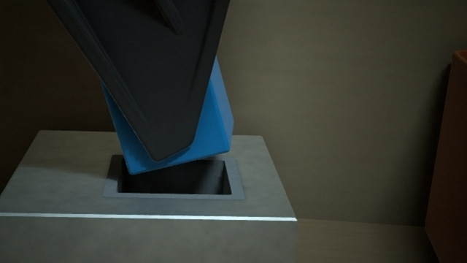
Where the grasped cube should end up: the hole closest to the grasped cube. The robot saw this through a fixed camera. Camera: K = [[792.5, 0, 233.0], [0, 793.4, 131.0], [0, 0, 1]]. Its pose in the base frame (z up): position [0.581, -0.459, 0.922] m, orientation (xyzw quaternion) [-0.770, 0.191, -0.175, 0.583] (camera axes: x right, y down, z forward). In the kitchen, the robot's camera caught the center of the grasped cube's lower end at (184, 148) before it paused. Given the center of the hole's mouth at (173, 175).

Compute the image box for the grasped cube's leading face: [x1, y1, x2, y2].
[129, 123, 234, 176]
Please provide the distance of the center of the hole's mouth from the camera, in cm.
23.8 cm
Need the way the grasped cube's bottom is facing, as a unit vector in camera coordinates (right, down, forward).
[0.25, 0.93, 0.27]
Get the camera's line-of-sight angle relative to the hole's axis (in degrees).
72
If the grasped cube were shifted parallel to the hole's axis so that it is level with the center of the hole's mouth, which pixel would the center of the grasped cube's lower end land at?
(184, 174)
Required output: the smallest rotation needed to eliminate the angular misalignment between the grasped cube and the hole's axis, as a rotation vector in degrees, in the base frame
[8, 16, 0]
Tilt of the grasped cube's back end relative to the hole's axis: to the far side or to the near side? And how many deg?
0°
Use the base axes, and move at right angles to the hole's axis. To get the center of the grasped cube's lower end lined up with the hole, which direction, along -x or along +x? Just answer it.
-x
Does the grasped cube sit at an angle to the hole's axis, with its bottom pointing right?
Yes
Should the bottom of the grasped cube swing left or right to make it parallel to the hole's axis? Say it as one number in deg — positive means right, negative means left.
-17
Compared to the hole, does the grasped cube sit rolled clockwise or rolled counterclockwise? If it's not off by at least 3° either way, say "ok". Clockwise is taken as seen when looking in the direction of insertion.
Clockwise
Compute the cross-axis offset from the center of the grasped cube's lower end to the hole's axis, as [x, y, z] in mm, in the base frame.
[-3.0, 0.7, 0.0]
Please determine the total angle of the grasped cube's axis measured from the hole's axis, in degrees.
17
